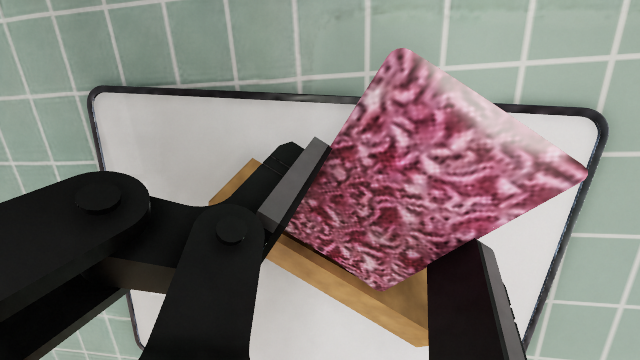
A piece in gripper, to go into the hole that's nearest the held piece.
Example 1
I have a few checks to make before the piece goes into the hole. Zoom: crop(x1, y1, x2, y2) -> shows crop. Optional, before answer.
crop(220, 0, 580, 360)
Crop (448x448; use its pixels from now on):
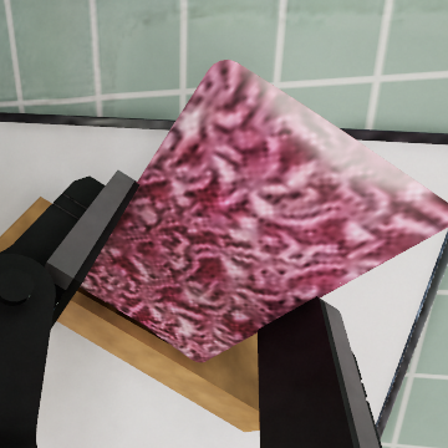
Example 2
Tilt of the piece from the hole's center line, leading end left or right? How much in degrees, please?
5° left
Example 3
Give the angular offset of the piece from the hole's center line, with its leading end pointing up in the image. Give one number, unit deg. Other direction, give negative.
-4
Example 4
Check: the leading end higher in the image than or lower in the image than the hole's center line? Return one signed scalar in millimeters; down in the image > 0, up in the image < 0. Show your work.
Leading end at x=136, y=322, hole at x=122, y=311
Gap along the axis ≈ 2.9 mm
Pushed straight in, it lands at x=134, y=325
Its miss has a component of 12.4 px down in the image
Scale that way ≈ 2.56 px/mm
Offset = 12.4 / 2.56 = 4.8 mm
Answer: +4.8
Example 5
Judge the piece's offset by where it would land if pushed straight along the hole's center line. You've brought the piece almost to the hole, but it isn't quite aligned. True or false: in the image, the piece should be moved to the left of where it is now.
True
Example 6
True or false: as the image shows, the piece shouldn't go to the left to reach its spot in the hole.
False
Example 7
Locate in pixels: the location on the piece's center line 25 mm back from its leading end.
x=172, y=290
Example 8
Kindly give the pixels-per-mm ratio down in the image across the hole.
2.5
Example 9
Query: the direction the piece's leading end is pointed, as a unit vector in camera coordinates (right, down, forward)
[-0.42, 0.62, 0.66]
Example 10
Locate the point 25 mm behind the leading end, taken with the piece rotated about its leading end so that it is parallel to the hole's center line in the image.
x=166, y=294
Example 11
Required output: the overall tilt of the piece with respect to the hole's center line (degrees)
7
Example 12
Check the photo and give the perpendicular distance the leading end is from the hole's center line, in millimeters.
6.8
